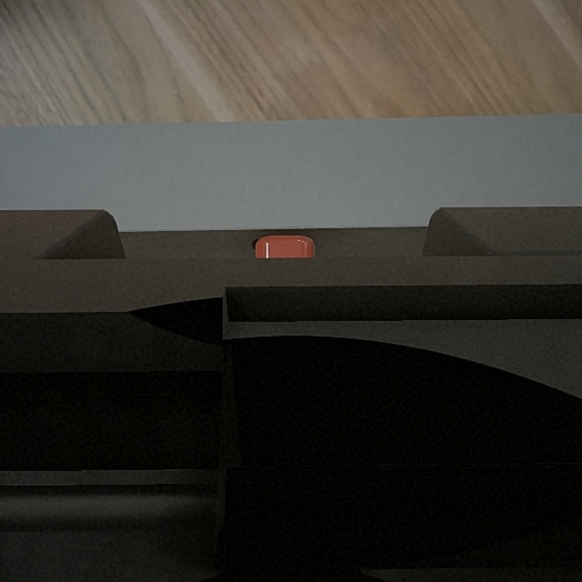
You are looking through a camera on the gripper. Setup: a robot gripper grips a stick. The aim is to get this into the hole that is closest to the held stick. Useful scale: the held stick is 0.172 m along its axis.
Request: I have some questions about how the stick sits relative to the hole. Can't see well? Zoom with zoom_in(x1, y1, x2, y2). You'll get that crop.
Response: zoom_in(240, 180, 360, 300)
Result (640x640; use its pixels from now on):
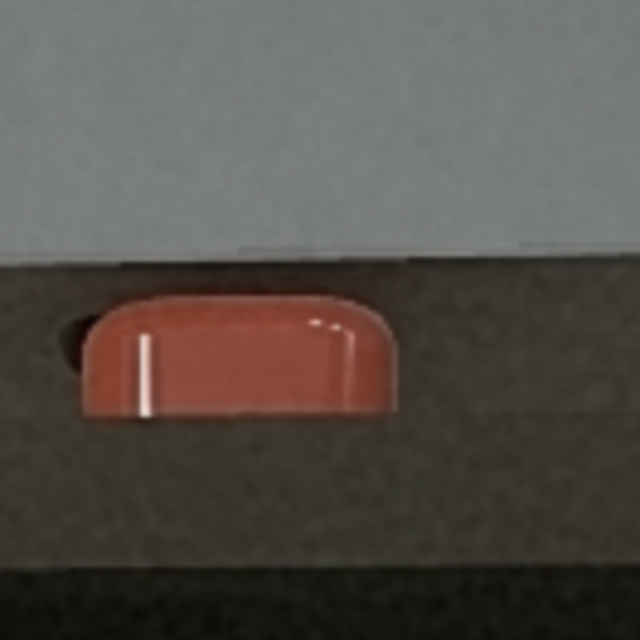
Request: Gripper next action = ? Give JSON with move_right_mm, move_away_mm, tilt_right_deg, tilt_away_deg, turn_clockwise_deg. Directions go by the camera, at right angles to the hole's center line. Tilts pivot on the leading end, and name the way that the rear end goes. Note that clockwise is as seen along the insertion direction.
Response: {"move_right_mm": -1.7, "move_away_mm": 11.2, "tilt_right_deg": 0, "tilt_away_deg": 0, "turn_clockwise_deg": 0}
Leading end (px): [240, 311]
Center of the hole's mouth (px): [215, 348]
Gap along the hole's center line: 2 mm
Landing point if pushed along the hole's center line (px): [240, 286]
